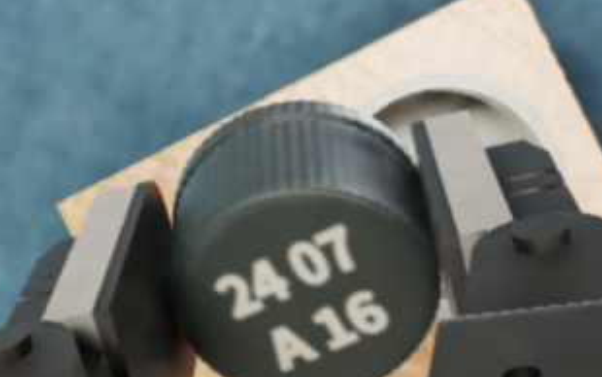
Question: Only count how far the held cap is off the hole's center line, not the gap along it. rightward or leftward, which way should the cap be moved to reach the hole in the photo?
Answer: rightward

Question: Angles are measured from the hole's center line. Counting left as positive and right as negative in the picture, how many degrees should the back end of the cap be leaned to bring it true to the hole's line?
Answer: 2°

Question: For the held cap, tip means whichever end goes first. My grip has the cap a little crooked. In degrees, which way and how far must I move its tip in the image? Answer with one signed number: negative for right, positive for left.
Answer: -2°

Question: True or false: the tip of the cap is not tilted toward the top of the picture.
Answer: False

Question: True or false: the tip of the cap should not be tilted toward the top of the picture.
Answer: True

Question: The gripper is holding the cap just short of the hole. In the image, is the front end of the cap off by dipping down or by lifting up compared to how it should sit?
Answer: up
